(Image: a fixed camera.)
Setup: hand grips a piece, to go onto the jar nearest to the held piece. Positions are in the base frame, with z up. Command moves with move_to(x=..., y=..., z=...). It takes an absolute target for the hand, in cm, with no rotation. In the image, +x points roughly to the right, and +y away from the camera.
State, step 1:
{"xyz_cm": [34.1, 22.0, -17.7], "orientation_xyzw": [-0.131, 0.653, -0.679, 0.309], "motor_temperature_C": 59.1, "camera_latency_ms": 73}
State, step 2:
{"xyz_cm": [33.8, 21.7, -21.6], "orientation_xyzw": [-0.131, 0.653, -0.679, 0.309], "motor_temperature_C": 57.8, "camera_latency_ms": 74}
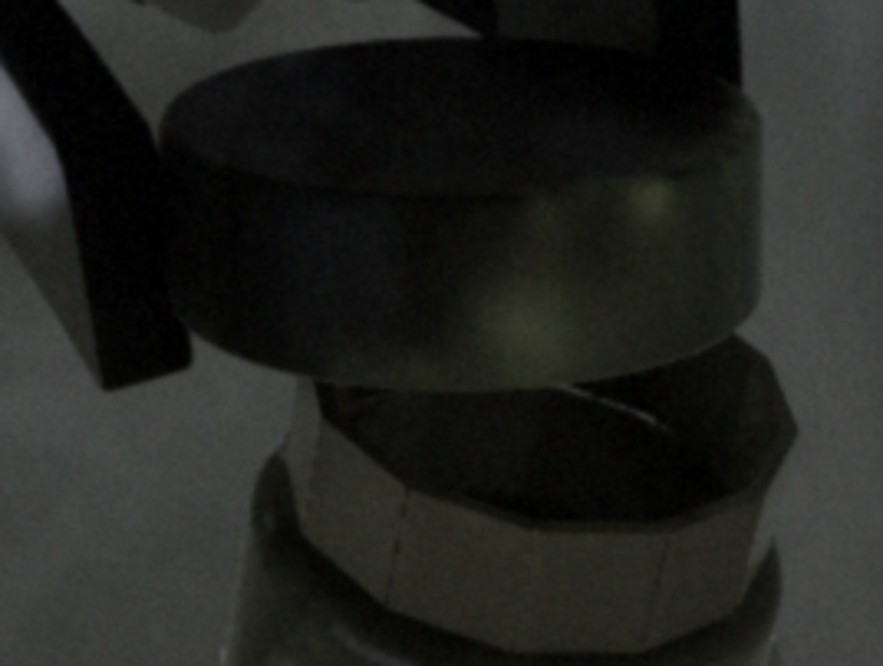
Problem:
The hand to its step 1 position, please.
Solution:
move_to(x=34.1, y=22.0, z=-17.7)
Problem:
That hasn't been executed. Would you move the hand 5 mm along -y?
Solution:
move_to(x=33.8, y=21.2, z=-21.6)
